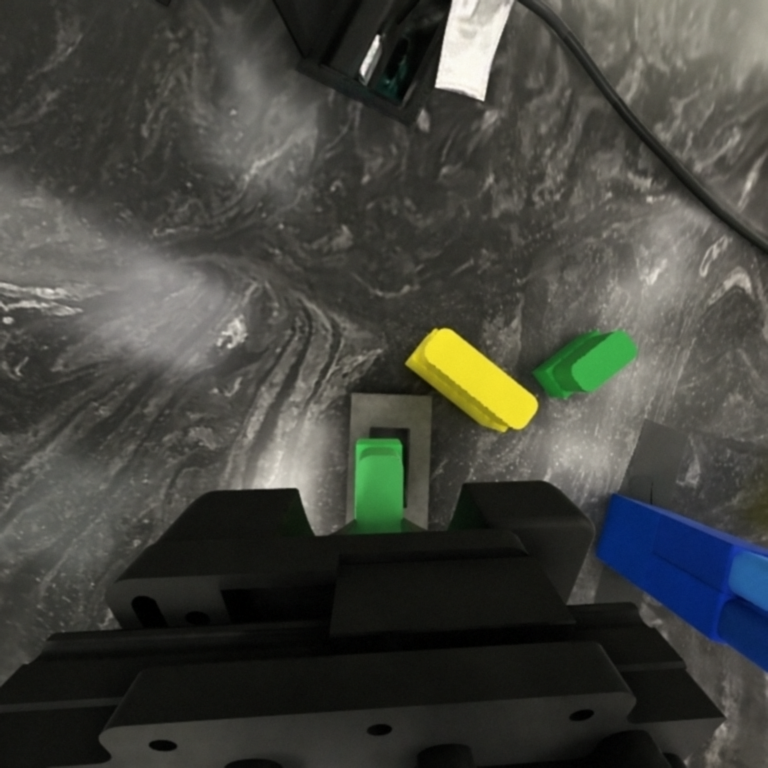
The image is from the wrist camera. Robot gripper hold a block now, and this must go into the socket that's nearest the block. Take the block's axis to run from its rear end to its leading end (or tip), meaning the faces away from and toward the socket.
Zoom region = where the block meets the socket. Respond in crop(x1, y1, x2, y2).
crop(300, 390, 480, 570)
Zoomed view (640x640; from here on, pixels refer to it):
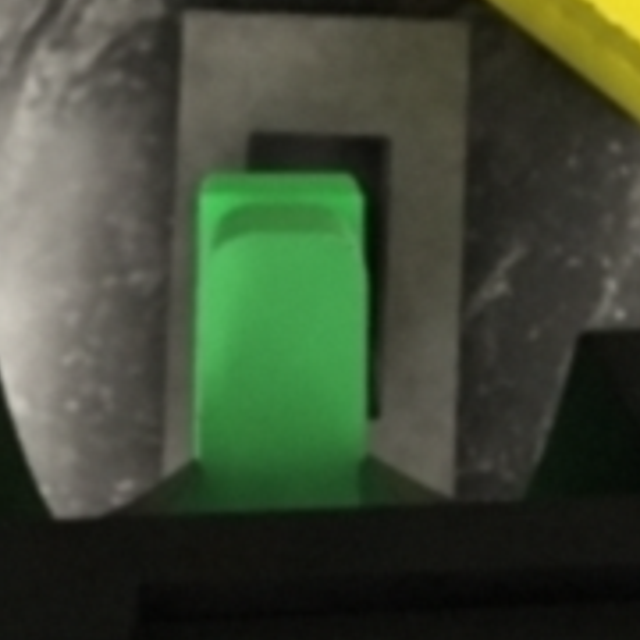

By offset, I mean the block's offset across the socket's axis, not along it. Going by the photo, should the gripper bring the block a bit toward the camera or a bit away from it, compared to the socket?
A bit toward the camera, 3.0 mm.

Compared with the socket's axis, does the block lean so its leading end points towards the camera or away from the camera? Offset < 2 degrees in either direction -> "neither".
neither

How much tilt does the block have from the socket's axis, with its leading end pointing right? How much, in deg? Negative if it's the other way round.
0.2

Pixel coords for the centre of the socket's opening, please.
(314, 275)

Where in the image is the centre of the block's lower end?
(277, 322)

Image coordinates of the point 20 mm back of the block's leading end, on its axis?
(280, 364)

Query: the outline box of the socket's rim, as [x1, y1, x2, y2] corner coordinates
[235, 131, 392, 420]

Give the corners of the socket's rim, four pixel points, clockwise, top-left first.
(247, 131), (392, 136), (381, 420), (235, 418)

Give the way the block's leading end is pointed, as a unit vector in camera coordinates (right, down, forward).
[-0.05, 0.03, 1.00]

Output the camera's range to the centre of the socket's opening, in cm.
20.3 cm

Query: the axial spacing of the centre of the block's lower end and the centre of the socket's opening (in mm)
16.5 mm

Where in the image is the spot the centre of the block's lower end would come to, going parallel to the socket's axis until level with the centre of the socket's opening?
(276, 295)

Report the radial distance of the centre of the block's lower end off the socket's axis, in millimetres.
9.9 mm
